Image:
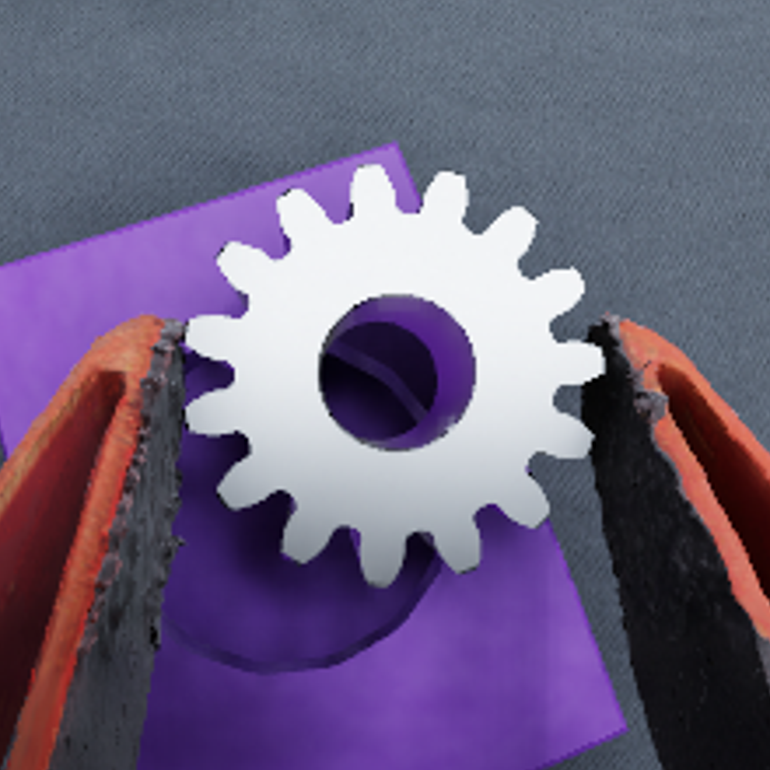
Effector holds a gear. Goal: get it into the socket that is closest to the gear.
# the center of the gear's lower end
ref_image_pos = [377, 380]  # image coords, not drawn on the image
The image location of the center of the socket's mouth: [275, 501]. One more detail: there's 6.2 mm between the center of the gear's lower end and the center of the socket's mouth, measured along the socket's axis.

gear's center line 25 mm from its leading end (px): [396, 372]
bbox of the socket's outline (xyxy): [101, 330, 451, 673]
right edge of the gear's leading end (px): [543, 374]
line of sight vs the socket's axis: 3°
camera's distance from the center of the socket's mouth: 11.8 cm
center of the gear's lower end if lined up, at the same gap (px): [273, 499]
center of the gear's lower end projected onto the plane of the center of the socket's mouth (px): [374, 388]
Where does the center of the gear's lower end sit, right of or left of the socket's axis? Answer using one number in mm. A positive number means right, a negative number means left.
12.8
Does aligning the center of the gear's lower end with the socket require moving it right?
no
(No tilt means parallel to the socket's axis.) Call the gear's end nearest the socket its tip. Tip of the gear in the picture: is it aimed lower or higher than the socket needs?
higher
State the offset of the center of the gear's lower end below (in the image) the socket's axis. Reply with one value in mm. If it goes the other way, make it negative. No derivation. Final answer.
-14.8
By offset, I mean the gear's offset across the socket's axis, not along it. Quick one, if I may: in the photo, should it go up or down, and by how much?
Down, 14.8 mm
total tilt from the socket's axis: 8°
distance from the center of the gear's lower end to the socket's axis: 19.6 mm
